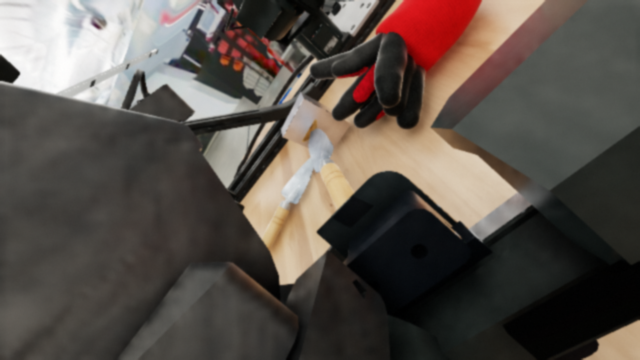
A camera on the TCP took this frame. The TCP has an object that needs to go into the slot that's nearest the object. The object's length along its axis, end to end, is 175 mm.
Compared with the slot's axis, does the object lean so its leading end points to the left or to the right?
left

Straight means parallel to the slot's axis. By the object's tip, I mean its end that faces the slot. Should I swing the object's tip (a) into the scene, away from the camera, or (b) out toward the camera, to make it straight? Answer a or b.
b

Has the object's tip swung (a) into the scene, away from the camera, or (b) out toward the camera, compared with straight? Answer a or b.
a

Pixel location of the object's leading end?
(311, 131)

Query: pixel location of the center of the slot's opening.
(311, 132)

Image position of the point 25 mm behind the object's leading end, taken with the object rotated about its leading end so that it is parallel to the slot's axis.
(315, 142)

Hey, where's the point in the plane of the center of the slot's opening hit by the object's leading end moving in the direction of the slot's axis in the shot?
(310, 131)
